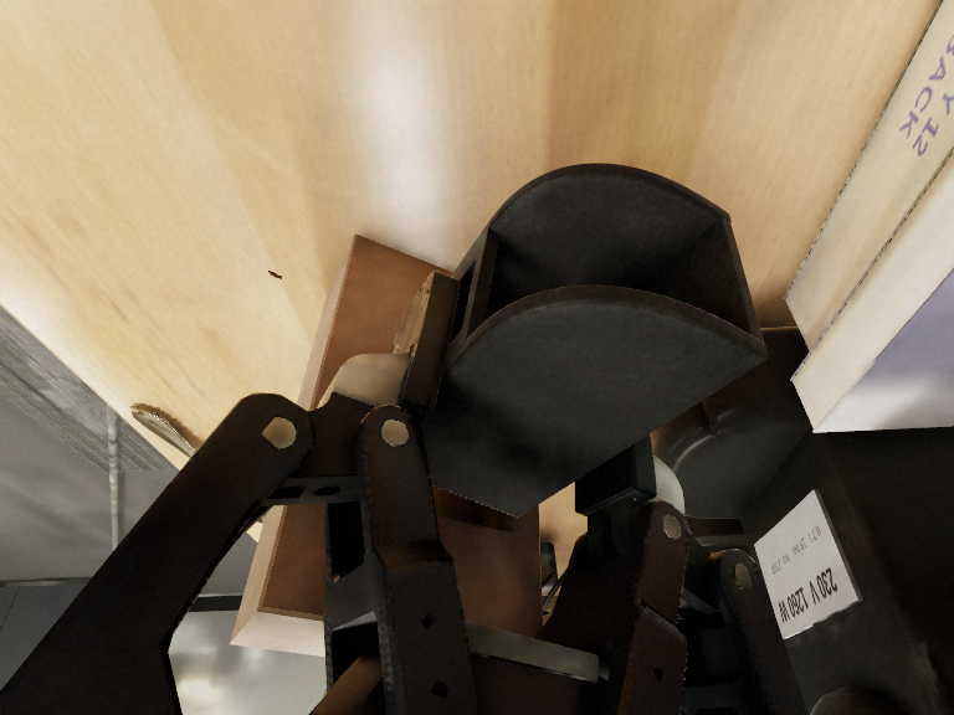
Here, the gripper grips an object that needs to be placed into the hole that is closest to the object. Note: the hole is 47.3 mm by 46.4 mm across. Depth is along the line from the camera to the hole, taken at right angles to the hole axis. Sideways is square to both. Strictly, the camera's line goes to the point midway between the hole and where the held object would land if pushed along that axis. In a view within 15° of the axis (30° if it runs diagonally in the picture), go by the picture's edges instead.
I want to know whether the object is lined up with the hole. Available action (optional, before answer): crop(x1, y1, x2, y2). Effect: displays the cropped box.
crop(160, 20, 710, 570)
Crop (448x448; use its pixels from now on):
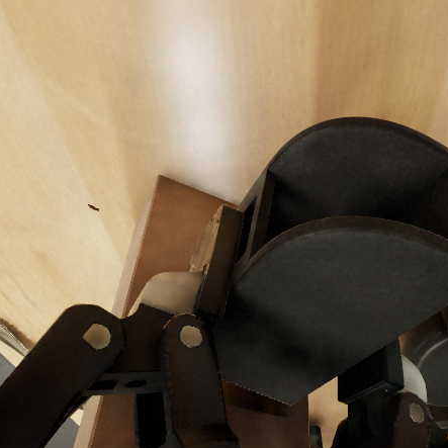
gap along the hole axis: 8 mm
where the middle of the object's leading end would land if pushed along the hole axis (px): (234, 338)
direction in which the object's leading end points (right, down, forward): [-0.48, 0.53, 0.70]

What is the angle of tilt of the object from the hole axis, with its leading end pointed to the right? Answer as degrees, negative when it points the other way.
-1

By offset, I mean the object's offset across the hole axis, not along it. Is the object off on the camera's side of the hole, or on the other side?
the other side

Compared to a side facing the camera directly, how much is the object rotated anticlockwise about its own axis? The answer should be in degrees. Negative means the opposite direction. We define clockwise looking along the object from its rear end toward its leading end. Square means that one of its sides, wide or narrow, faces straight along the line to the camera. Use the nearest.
28
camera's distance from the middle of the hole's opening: 16.9 cm
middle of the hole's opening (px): (232, 342)
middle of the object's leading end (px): (244, 328)

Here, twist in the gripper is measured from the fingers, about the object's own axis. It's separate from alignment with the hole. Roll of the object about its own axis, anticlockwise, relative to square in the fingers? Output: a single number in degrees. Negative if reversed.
-4
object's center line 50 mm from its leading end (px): (326, 247)
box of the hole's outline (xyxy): [159, 272, 287, 419]

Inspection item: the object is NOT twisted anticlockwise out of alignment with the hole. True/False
True
